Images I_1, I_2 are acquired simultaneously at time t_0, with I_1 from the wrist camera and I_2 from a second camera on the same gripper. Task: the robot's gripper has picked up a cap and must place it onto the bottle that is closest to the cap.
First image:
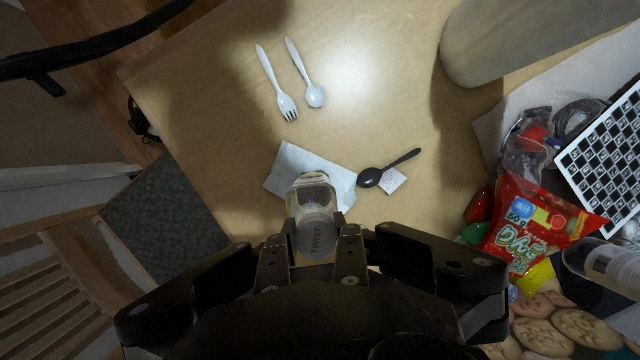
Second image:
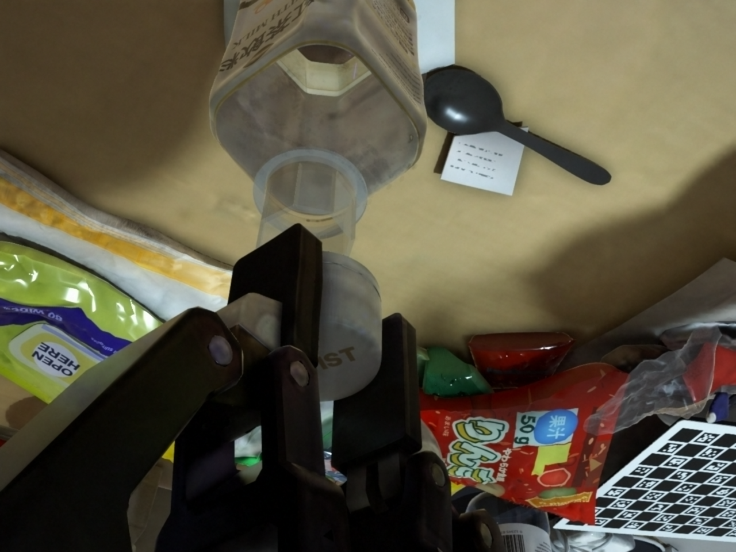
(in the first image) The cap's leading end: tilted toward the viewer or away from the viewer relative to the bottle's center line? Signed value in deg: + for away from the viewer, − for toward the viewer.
4
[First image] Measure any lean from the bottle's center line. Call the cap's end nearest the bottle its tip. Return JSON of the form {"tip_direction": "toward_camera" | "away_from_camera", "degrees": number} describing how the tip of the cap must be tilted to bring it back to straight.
{"tip_direction": "toward_camera", "degrees": 4}
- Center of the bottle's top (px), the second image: (304, 243)
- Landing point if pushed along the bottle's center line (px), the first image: (316, 223)
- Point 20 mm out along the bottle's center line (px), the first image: (310, 235)
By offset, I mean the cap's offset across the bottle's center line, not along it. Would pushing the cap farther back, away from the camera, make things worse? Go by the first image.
No
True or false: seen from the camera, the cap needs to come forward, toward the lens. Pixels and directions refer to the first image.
False
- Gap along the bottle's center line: 17.3 mm
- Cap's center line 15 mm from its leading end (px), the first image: (316, 237)
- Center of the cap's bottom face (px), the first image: (316, 231)
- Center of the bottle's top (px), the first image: (310, 226)
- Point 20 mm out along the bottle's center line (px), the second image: (298, 297)
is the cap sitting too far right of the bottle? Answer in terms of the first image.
yes
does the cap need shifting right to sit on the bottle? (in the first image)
no
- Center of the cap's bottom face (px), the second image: (317, 299)
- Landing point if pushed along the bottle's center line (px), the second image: (321, 252)
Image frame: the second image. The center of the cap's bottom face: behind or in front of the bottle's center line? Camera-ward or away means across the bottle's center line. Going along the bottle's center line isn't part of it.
Behind
